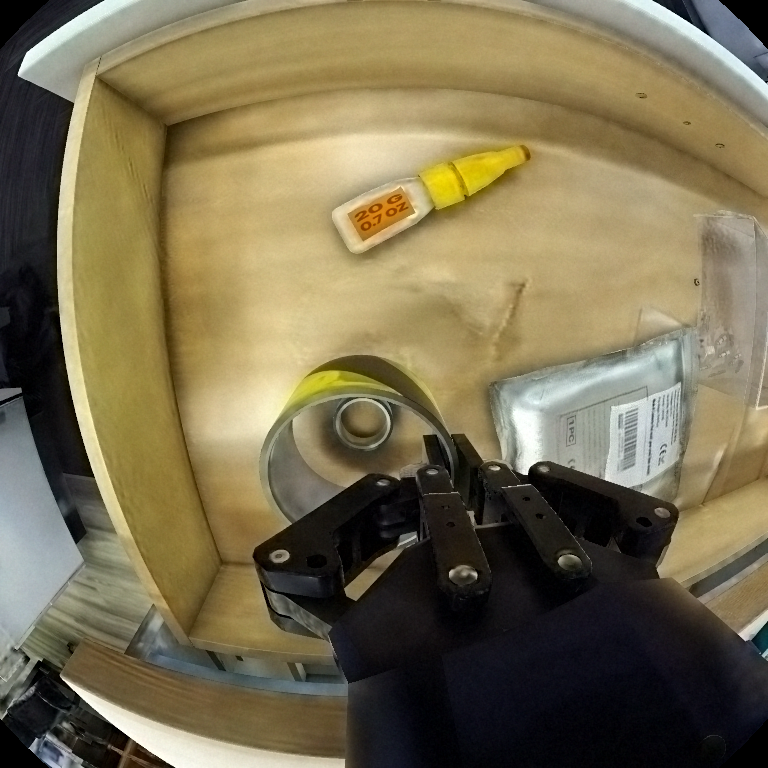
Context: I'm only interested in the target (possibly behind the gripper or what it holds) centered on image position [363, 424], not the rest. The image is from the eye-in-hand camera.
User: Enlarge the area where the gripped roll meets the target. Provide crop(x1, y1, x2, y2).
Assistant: crop(250, 300, 500, 550)
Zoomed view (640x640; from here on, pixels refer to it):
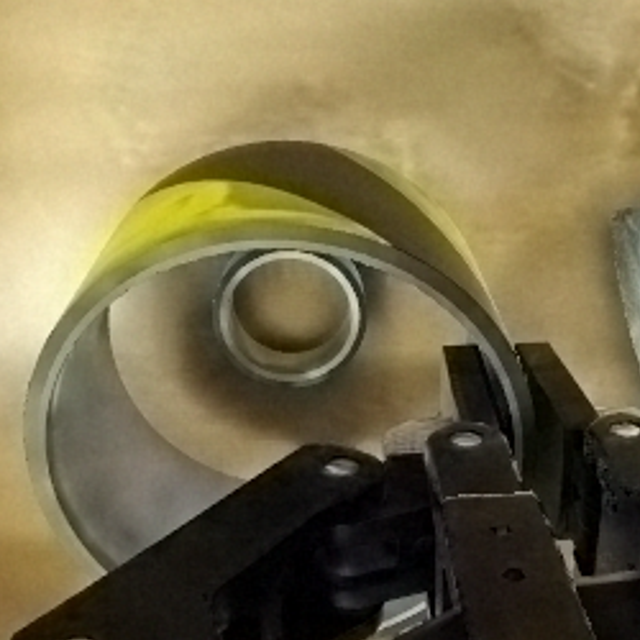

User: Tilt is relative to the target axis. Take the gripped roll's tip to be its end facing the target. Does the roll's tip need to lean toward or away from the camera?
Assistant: It needs to lean away from the camera.

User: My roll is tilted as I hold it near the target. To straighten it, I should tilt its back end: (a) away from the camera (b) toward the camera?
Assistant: b

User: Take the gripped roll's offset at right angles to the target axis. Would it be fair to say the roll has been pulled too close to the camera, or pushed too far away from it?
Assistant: pushed
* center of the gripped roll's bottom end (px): (287, 335)
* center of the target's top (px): (289, 317)
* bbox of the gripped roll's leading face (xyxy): [90, 139, 484, 498]
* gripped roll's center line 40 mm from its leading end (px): (280, 432)
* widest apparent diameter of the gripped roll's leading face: 395 px
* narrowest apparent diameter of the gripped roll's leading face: 357 px
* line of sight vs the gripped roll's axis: 25 deg
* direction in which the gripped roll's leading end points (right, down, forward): [-0.03, -0.30, 0.95]
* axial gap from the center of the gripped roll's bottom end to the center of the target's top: 6 mm
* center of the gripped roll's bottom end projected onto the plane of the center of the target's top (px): (288, 325)
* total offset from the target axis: 2 mm
